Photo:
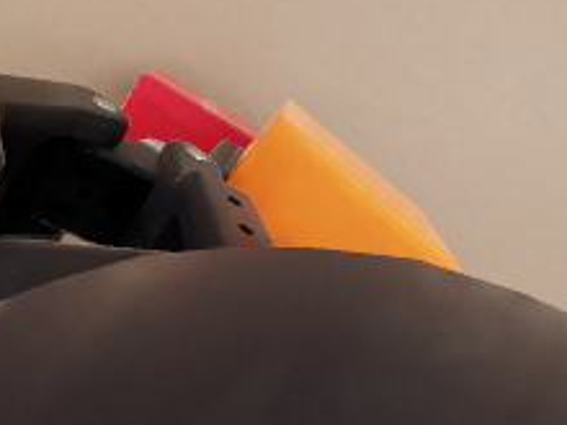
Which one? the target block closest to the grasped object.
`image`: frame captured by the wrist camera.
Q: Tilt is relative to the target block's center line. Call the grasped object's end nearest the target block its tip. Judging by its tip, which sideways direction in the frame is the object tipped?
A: Right
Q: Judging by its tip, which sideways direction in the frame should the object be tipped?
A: Left
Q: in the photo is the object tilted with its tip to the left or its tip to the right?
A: right
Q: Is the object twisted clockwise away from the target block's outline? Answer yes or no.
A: Yes
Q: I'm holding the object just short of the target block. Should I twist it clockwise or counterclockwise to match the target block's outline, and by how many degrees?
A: Counterclockwise, 8 degrees.
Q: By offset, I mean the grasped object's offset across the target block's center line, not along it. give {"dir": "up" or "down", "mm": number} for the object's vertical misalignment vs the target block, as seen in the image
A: {"dir": "down", "mm": 9.0}
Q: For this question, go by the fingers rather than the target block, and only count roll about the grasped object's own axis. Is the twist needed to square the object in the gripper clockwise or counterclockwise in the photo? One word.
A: counterclockwise
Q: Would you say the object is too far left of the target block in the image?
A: No
